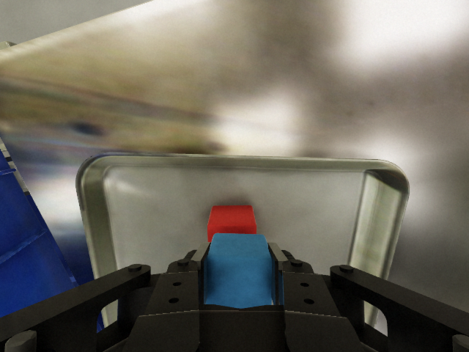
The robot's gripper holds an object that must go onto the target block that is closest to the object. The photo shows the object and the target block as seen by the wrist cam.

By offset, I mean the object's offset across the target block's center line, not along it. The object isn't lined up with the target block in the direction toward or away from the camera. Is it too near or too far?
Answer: Too near
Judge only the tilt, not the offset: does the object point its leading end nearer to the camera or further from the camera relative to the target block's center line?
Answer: further
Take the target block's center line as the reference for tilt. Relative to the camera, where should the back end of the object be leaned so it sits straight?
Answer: Away from the camera
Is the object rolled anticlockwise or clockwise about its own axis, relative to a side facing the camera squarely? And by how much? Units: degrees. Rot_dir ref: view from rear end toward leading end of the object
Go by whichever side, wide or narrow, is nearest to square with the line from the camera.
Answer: clockwise, 2.0°
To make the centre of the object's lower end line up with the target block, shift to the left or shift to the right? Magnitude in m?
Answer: left, 0.004 m
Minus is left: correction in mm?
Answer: -4 mm
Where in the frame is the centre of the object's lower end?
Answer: [238, 259]
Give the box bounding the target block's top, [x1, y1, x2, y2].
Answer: [207, 225, 256, 272]
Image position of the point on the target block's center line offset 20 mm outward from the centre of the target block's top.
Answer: [231, 268]
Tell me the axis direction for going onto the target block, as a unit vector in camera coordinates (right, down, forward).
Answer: [0.00, -0.28, 0.96]
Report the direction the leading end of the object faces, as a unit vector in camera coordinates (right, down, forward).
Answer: [0.01, -0.10, 0.99]
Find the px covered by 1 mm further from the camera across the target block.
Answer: 1.2
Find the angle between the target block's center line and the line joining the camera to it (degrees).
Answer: 35.4°
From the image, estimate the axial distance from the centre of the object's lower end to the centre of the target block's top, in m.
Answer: 0.013 m
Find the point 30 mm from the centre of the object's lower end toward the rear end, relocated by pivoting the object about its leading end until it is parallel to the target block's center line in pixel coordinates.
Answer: [239, 296]
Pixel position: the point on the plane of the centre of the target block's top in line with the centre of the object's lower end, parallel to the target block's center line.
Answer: [238, 247]
